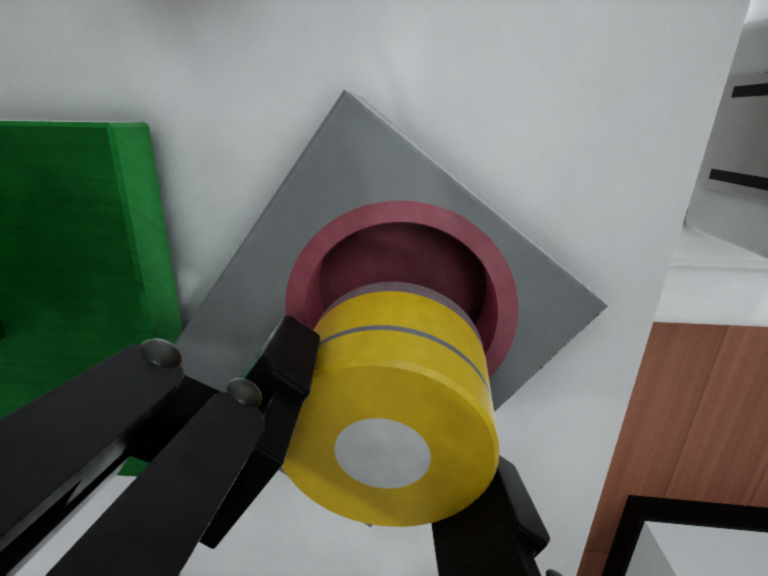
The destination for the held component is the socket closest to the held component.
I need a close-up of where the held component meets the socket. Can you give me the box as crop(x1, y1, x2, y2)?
crop(210, 120, 600, 510)
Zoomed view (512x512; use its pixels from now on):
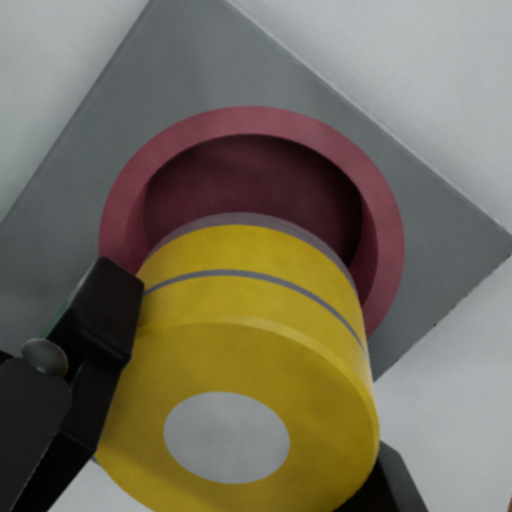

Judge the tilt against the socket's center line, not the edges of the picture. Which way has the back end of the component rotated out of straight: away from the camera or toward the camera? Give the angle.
Away from the camera, 6.5°

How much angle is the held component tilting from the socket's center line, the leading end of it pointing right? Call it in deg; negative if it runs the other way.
2.5

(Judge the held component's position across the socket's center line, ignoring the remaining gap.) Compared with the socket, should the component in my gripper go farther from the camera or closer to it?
It should go closer to the camera.

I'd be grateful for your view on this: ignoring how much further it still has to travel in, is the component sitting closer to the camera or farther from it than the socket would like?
farther

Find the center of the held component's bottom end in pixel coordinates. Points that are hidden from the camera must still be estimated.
[244, 312]

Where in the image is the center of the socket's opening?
[249, 258]

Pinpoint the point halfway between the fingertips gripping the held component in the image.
[221, 411]

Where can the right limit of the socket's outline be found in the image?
[376, 268]

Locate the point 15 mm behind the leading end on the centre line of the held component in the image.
[235, 374]

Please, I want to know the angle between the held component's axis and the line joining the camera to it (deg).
36.4

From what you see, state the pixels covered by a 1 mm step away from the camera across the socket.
5.5

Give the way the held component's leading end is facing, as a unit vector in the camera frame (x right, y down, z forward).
[0.11, -0.45, 0.88]

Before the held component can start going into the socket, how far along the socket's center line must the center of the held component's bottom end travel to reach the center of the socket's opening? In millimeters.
2.4 mm

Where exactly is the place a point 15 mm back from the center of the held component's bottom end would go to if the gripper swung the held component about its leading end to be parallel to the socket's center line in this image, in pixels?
[240, 365]

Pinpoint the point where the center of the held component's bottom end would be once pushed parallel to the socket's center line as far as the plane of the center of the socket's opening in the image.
[245, 305]
